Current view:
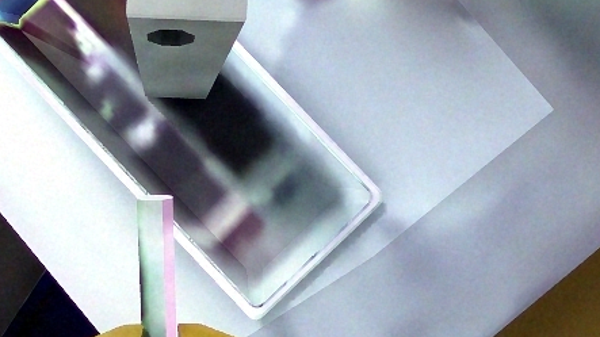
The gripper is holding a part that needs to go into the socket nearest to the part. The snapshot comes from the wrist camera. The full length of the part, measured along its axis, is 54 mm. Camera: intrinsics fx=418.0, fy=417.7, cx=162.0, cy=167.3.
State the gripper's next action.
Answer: Swing the part's back end 4 degrees left and 6 degrees toward the camera, pivoting on its leading end. Shift the part 2.0 mm right and 2.4 mm away from the camera. Then push it straight in.
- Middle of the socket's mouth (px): [170, 38]
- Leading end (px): [154, 197]
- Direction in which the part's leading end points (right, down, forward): [-0.03, -1.00, -0.08]
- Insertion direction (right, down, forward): [0.04, -1.00, 0.03]
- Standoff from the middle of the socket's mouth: 34.5 mm
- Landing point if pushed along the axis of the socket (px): [161, 34]
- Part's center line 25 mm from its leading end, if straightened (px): [149, 318]
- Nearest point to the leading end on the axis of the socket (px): [164, 197]
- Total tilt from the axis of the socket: 7 degrees
